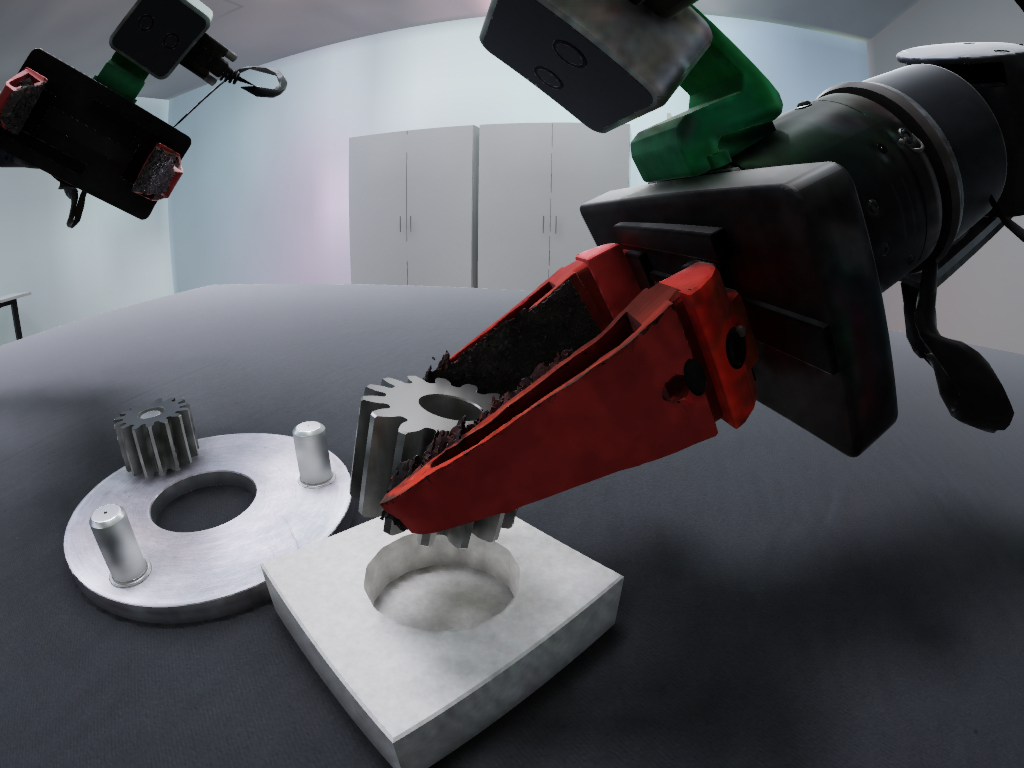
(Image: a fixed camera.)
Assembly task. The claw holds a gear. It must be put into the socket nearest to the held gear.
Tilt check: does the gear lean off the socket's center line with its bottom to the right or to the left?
left

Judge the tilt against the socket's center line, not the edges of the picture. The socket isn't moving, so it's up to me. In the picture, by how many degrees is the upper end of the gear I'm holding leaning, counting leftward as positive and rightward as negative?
-13°

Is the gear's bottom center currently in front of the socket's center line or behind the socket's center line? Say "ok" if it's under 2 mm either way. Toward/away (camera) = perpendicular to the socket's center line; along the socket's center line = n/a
in front

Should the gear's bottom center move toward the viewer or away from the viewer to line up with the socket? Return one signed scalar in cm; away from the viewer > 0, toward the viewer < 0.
+0.2

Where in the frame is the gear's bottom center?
[433, 498]

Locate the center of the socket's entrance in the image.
[441, 574]

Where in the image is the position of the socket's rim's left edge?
[363, 577]

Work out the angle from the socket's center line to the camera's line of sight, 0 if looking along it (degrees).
49

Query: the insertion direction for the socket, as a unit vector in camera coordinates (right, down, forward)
[-0.02, 0.94, 0.33]

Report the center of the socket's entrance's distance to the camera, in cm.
14.5 cm

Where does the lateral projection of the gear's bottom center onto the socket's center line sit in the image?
[435, 493]

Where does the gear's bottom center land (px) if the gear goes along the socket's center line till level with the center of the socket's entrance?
[439, 580]
